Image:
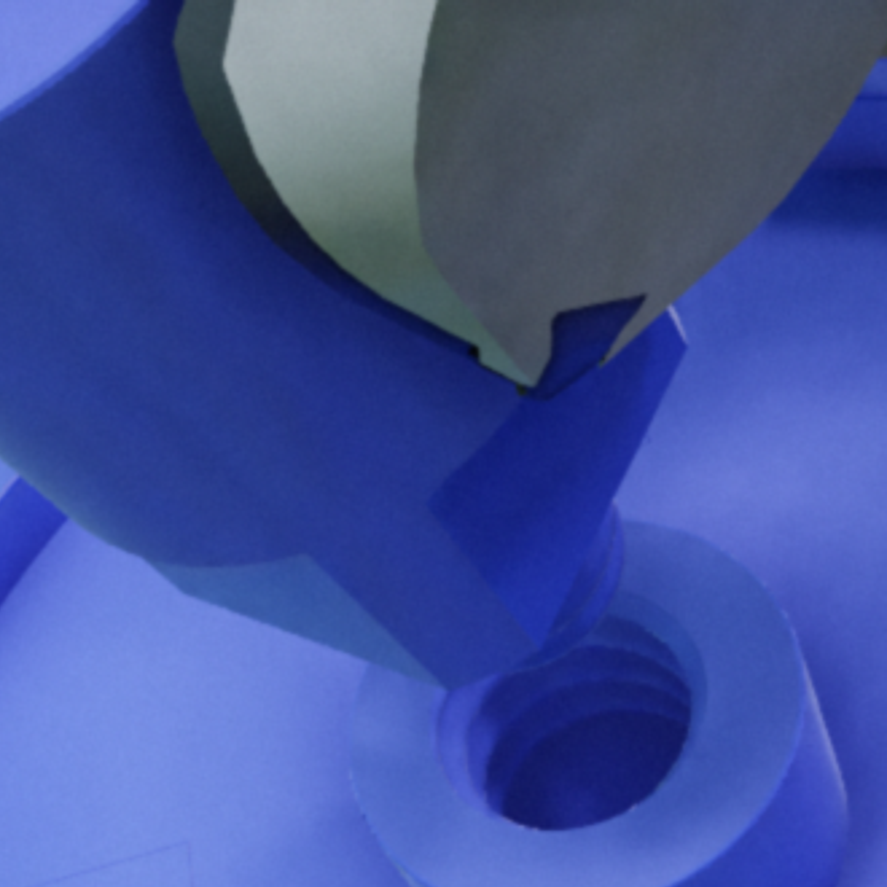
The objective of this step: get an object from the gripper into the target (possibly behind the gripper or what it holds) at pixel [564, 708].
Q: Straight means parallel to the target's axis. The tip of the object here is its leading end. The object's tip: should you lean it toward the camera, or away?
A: toward
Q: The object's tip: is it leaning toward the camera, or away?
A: away
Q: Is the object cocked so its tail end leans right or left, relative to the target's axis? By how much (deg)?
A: left, 6.3 deg
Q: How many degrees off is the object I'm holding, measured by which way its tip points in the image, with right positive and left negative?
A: 6.3°
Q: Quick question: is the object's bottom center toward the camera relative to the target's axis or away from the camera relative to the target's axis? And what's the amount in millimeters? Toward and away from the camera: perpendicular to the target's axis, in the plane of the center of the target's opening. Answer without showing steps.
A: away, 1.5 mm
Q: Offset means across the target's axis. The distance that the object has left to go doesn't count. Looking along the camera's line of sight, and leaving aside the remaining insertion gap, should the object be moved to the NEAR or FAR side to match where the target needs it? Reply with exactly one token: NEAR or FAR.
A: NEAR
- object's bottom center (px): (521, 585)
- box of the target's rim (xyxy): [435, 593, 705, 829]
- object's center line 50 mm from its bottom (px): (273, 274)
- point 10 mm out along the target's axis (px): (535, 651)
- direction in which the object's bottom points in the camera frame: [0.47, 0.42, 0.78]
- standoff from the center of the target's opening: 17.7 mm
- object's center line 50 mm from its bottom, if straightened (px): (317, 178)
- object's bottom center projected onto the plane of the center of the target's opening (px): (574, 689)
